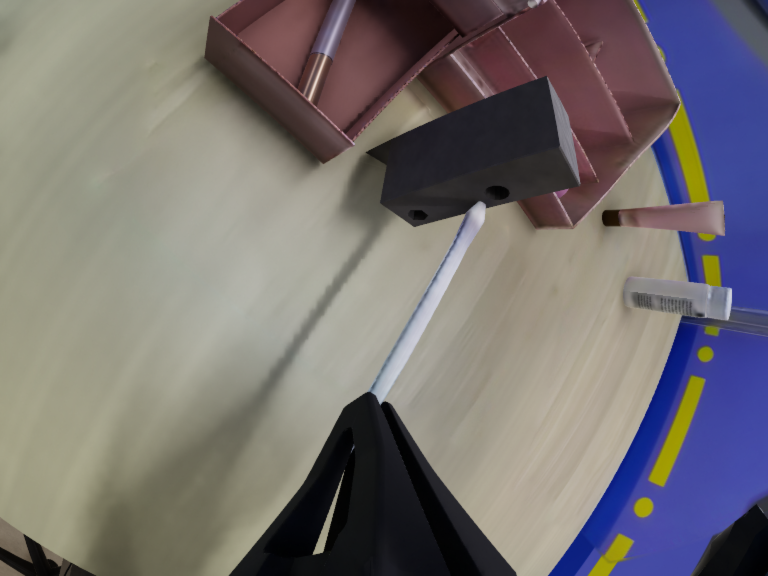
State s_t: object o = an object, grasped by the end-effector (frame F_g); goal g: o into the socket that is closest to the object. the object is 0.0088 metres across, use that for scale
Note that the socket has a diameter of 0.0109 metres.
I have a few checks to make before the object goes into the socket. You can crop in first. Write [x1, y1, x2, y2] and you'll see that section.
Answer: [410, 140, 530, 260]
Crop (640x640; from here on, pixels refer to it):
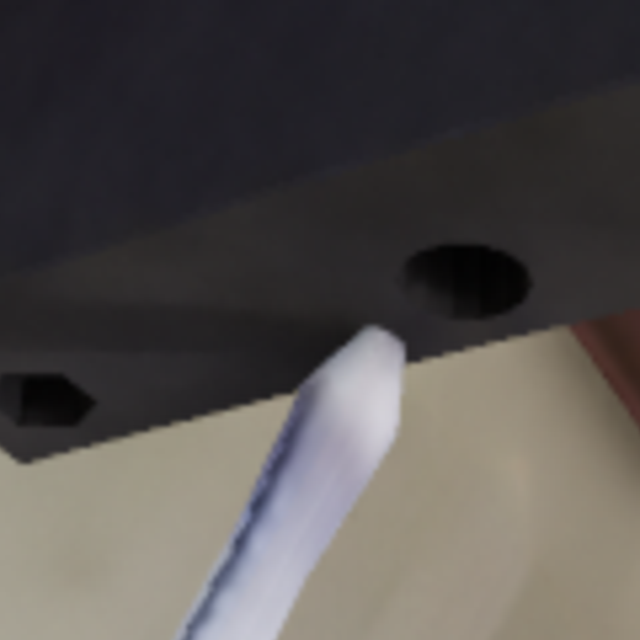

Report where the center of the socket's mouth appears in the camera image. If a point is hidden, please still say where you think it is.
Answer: (464, 282)

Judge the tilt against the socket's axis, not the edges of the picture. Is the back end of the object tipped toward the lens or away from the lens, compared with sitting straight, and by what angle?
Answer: Toward the lens, 6°

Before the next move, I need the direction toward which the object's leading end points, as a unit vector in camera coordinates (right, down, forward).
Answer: [0.50, -0.82, 0.28]

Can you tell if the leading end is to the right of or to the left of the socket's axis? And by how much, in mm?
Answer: left, 6.6 mm

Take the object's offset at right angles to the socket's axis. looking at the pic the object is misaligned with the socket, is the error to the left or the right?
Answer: to the left

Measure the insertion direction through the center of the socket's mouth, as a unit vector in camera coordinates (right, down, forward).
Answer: [0.14, -0.94, 0.31]

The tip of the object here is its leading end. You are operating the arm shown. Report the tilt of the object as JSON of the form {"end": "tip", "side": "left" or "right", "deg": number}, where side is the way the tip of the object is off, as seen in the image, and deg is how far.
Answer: {"end": "tip", "side": "right", "deg": 21}

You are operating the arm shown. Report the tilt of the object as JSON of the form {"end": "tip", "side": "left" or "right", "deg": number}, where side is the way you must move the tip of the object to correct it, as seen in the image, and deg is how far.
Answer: {"end": "tip", "side": "left", "deg": 21}

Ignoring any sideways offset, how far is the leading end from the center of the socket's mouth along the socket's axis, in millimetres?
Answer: 0.7 mm

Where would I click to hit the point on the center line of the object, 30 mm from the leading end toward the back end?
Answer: (231, 627)

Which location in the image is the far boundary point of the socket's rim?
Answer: (462, 319)

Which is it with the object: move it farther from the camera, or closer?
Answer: Move it closer to the camera, 8.4 mm.

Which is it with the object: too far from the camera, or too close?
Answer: Too far from the camera, 8.4 mm.

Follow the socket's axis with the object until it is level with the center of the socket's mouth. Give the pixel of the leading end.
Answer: (382, 336)

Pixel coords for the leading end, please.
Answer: (382, 343)

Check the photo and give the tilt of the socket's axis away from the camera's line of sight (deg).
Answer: 56°

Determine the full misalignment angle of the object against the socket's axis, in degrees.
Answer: 22°
